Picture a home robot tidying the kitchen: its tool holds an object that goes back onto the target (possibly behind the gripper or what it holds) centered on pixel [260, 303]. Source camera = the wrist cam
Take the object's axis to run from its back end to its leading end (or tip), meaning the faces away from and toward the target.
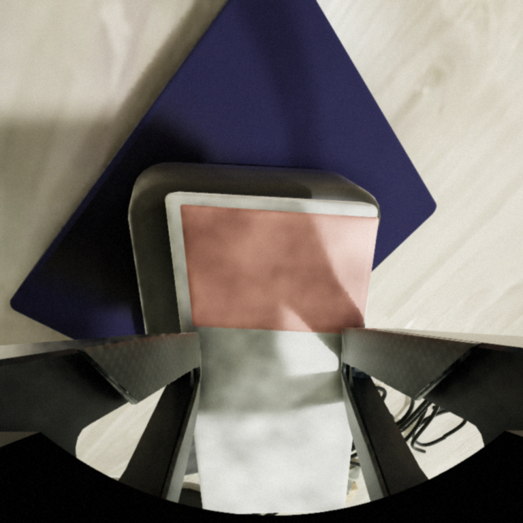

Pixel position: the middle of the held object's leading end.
(276, 358)

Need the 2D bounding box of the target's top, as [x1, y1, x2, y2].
[130, 190, 389, 392]

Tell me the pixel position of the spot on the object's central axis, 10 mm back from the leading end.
(277, 378)

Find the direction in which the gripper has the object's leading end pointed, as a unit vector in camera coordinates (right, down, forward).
[0.02, -0.26, 0.97]

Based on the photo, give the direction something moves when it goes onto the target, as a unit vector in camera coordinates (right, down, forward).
[-0.22, -0.52, 0.83]

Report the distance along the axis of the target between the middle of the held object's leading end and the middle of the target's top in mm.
26.1 mm

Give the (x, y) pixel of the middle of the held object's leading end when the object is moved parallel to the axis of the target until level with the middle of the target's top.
(258, 303)

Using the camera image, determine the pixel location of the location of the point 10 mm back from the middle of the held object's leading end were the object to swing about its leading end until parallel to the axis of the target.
(286, 386)

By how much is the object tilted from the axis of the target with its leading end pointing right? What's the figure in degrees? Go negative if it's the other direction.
9

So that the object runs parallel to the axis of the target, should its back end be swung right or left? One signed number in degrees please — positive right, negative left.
9

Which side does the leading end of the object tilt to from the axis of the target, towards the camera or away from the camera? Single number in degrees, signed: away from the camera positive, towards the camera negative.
20

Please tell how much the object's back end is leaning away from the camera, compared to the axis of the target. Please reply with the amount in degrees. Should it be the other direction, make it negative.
-20

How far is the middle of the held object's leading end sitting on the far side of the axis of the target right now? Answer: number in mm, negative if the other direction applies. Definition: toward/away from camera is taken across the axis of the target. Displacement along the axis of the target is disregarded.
-0.2
